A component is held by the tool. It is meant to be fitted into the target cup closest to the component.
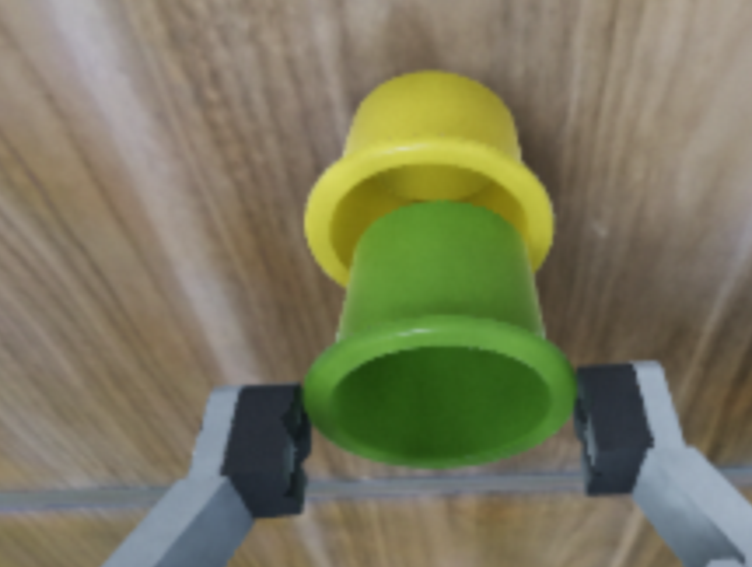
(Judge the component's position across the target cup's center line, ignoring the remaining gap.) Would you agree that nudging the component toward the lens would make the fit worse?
No

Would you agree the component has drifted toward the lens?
No

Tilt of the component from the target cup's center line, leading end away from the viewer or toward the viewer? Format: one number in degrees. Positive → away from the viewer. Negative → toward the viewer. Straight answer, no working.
0
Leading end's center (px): [441, 261]
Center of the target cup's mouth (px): [430, 240]
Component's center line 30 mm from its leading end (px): [442, 379]
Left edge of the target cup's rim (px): [328, 238]
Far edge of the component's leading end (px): [440, 314]
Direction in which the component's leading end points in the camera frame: [-0.05, -0.68, 0.73]
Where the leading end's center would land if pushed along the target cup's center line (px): [442, 256]
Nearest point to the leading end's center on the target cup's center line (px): [430, 245]
